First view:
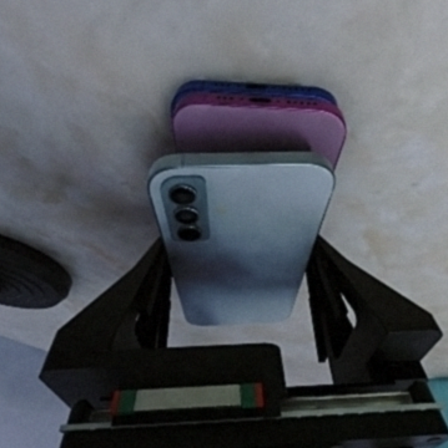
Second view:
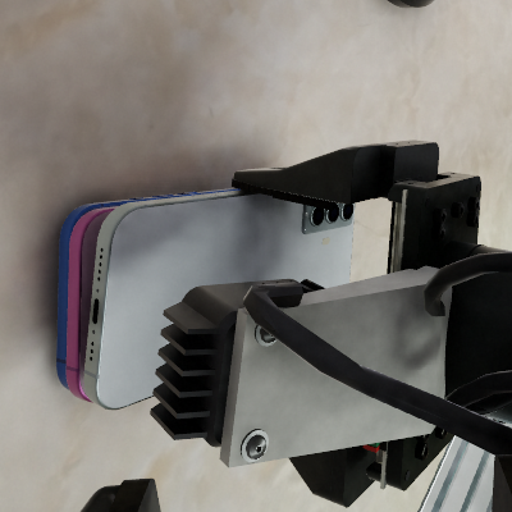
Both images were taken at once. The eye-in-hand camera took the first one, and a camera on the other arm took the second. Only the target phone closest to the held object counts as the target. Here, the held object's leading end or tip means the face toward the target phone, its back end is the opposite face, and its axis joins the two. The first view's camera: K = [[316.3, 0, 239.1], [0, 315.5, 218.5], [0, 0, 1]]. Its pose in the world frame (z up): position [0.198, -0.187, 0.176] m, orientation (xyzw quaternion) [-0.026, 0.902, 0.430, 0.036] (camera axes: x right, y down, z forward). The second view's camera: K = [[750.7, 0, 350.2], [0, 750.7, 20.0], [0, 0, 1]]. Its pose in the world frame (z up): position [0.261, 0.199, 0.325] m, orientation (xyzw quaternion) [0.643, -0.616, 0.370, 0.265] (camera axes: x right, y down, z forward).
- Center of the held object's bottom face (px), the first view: (239, 259)
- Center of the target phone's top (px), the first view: (250, 225)
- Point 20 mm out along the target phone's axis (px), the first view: (247, 256)
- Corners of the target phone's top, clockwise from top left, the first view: (164, 99), (355, 111), (294, 291), (198, 282)
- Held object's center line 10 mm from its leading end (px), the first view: (239, 275)
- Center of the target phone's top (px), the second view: (223, 277)
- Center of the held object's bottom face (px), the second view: (237, 272)
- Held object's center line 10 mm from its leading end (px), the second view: (254, 278)
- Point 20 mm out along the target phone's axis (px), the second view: (255, 281)
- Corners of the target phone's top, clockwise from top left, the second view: (80, 212), (323, 184), (327, 324), (76, 414)
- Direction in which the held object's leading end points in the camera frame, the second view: [-0.81, -0.02, 0.59]
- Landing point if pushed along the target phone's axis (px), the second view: (209, 269)
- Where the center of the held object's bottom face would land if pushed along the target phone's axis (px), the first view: (241, 234)

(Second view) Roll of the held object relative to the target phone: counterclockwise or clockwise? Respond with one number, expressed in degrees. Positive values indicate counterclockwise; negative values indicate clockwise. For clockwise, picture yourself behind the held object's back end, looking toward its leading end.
0

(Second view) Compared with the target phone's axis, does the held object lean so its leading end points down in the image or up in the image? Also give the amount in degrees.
Up, 7°

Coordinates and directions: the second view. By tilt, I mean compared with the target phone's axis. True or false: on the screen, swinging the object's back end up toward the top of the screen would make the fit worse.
False

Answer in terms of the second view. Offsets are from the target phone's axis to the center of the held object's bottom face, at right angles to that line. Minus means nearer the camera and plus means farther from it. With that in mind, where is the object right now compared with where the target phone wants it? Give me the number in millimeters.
-9.2 mm

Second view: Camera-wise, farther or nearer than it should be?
Nearer

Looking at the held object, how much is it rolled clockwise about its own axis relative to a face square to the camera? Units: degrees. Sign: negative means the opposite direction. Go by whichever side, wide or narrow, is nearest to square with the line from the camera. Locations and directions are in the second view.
-20

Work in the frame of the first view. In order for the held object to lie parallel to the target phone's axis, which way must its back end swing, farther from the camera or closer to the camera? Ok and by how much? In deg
Farther, 1°

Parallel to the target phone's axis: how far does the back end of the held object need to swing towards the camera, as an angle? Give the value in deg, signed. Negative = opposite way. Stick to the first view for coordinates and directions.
-1
